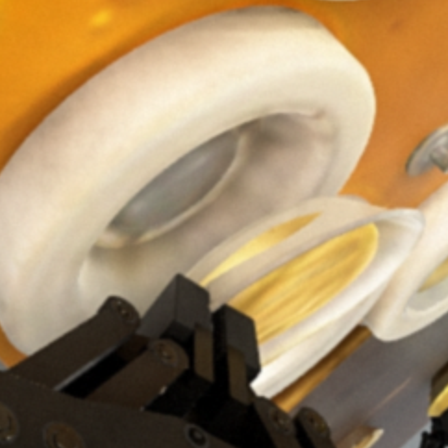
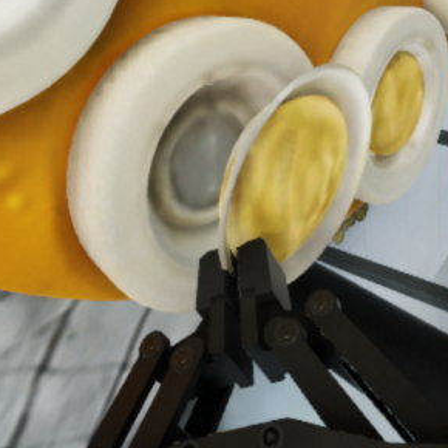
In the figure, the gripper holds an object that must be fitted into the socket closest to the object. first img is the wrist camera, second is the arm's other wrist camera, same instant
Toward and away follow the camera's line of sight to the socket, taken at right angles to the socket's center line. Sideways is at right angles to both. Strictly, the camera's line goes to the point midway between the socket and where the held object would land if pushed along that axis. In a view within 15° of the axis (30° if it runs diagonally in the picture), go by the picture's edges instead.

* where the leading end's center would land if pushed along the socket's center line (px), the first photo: (229, 216)
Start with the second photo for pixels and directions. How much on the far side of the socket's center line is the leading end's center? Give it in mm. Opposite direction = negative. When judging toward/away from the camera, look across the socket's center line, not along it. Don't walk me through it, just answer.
2
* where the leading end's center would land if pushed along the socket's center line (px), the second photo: (246, 155)
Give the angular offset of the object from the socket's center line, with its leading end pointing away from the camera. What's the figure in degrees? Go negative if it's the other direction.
-6
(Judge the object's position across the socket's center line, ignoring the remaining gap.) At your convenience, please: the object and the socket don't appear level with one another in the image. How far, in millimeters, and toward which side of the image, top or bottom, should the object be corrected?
Toward the bottom, 6 mm
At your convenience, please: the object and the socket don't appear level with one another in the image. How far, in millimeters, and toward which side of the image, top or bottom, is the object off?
Toward the top, 6 mm
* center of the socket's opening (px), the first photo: (210, 220)
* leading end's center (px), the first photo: (259, 255)
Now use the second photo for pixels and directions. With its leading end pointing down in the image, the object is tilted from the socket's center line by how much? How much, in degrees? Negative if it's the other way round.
-4
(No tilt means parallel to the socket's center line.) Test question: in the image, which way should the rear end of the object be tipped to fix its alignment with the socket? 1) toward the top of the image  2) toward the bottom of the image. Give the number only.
1
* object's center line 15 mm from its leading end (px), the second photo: (309, 184)
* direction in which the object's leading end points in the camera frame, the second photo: [-0.71, -0.30, 0.64]
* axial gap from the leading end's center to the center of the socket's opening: 13 mm
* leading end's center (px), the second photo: (272, 166)
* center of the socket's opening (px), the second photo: (235, 171)
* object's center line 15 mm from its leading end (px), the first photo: (291, 311)
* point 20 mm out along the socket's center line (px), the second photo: (278, 190)
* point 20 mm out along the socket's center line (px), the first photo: (258, 286)
